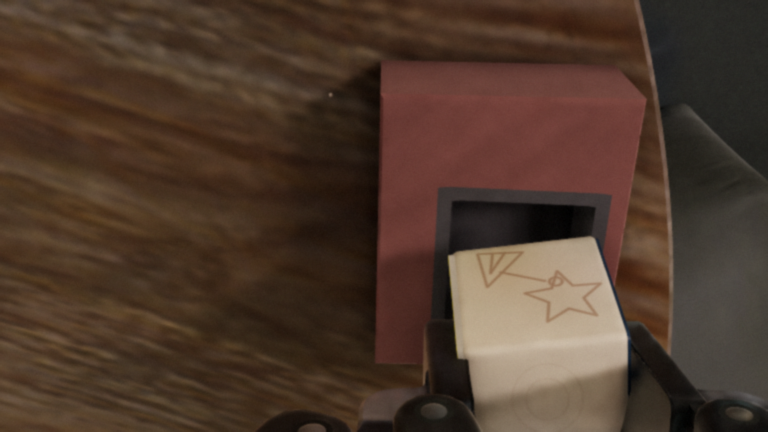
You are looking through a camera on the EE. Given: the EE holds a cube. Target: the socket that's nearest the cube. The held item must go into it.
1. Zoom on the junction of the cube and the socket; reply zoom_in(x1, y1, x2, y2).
zoom_in(330, 132, 630, 432)
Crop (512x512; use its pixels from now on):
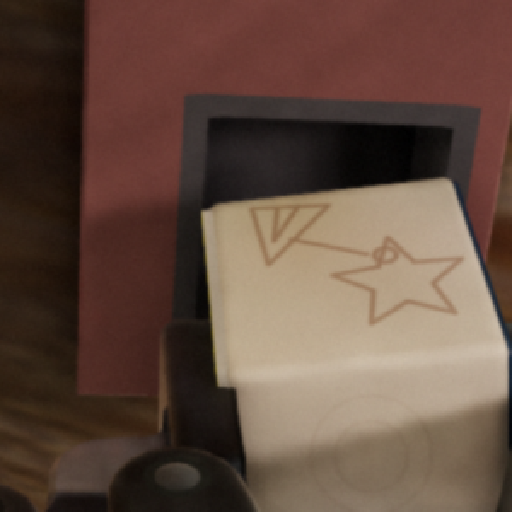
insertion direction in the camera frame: [0.00, -0.44, 0.90]

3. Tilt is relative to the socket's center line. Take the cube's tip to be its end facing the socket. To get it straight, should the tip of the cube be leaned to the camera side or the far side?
Lean it 10° to the far side.
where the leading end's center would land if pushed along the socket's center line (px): (324,237)
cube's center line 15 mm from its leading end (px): (352,362)
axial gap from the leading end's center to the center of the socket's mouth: 10 mm

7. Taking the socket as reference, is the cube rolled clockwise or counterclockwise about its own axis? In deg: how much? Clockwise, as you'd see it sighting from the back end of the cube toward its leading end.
12 deg counterclockwise

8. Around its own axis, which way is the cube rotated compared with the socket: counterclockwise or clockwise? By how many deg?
12 deg counterclockwise
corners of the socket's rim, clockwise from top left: (208,116), (454,121), (423,328), (194,324)
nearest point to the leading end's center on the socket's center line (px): (331,265)

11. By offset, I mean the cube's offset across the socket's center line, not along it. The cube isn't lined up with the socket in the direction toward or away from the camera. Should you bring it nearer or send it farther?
Nearer
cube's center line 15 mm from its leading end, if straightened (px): (355,343)

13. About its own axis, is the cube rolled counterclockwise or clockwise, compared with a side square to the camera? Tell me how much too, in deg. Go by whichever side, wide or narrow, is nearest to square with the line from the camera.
3 deg clockwise

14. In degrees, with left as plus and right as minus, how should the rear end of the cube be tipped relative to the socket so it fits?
-4°

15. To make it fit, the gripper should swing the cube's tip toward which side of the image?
Left

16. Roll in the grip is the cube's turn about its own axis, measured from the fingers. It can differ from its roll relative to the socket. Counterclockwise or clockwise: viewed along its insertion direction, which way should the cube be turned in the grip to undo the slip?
It should be turned clockwise in the grip.
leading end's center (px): (335,276)
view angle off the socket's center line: 31 deg
